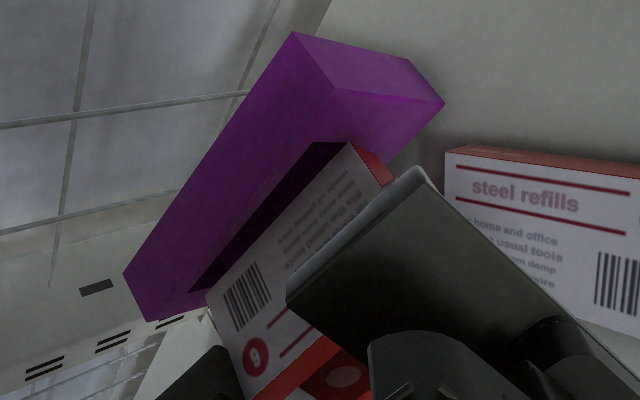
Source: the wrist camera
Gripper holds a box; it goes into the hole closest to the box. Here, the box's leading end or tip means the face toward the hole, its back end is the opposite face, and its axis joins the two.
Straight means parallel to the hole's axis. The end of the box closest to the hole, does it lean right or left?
It leans right.
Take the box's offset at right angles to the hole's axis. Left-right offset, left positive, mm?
-5.1 mm
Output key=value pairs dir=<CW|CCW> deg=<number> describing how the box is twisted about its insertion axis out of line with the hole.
dir=CW deg=10
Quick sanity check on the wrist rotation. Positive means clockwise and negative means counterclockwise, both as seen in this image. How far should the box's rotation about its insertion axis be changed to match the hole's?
-10°
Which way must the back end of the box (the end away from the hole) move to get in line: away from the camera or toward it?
Away from the camera
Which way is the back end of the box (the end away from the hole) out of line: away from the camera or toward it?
Toward it
